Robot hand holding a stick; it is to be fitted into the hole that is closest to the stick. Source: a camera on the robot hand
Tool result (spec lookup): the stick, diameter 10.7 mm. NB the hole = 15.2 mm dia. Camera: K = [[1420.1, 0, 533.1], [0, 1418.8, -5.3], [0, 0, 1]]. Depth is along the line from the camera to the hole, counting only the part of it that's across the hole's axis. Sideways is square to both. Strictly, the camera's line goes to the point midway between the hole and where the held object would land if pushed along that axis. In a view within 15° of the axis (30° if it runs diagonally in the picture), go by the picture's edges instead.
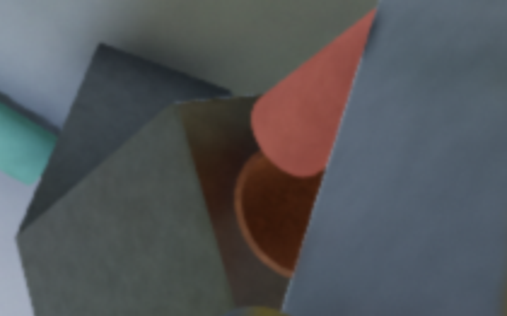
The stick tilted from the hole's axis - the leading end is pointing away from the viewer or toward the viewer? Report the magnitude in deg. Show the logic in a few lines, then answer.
If it were straight, the stick would be seen about 39° from end-on
It's seen about 53° from end-on
Its tail end leans 53 - 39 = 14° away from the viewer, so its leading end points toward the viewer
So: toward, 14 degrees

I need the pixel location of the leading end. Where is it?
(286, 137)

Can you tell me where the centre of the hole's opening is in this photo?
(300, 210)

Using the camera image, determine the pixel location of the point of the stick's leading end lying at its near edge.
(261, 153)

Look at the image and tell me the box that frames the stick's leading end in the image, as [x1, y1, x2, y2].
[249, 96, 323, 178]

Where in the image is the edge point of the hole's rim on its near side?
(255, 243)

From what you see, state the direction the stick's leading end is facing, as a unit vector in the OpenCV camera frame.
[-0.72, 0.54, 0.44]

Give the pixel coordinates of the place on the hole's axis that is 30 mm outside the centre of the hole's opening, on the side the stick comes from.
(451, 109)

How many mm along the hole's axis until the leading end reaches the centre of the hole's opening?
5.7 mm

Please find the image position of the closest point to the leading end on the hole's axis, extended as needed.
(325, 193)

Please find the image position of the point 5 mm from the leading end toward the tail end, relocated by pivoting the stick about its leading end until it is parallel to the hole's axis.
(309, 120)

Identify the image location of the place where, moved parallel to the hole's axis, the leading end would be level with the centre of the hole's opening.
(262, 155)
